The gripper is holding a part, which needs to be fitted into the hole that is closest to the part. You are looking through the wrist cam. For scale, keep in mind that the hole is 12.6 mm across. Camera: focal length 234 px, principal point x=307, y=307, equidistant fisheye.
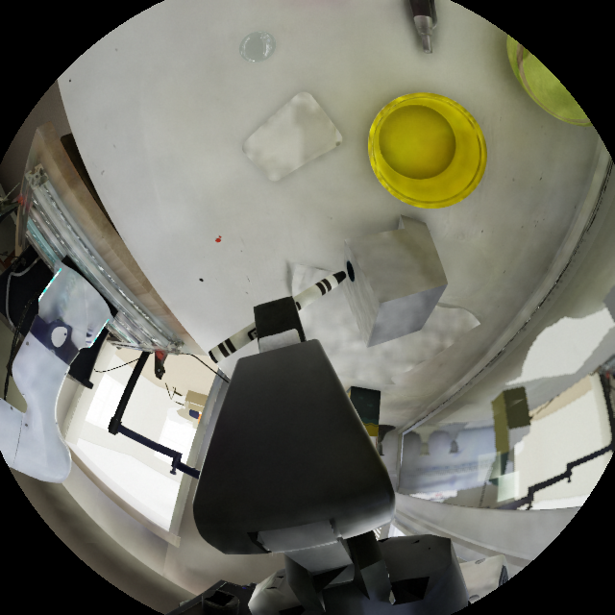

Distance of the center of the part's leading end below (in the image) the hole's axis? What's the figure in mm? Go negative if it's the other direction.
0.6
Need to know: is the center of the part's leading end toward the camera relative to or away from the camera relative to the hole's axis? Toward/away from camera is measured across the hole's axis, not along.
away
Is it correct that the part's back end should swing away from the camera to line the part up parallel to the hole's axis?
yes
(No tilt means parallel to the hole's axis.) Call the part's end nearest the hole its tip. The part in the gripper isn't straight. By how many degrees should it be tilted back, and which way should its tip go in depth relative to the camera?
16°, tip toward the camera
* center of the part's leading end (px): x=344, y=273
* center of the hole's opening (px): x=350, y=271
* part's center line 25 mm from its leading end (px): x=311, y=294
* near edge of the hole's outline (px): x=353, y=270
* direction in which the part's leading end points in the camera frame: [0.80, -0.52, 0.31]
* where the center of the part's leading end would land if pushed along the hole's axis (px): x=348, y=272
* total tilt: 22°
